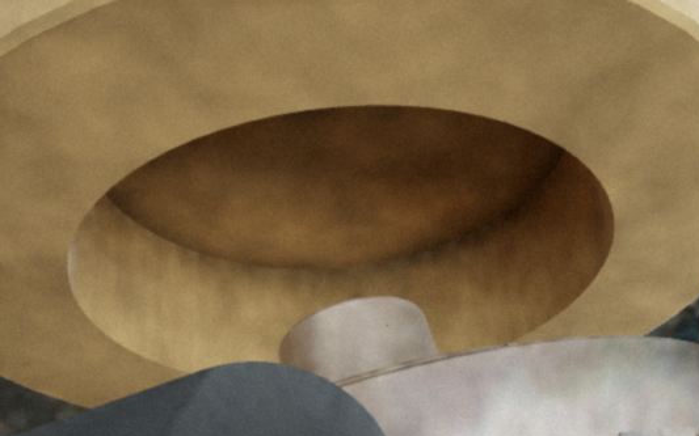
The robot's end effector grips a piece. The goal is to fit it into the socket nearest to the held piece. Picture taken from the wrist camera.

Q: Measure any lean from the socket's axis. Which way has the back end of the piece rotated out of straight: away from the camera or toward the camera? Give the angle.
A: Toward the camera, 2°
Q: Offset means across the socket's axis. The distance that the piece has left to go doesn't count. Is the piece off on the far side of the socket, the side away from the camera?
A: No
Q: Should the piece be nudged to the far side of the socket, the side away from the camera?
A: Yes
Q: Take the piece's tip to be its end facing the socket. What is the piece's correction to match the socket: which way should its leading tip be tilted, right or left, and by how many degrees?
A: Right, 9 degrees
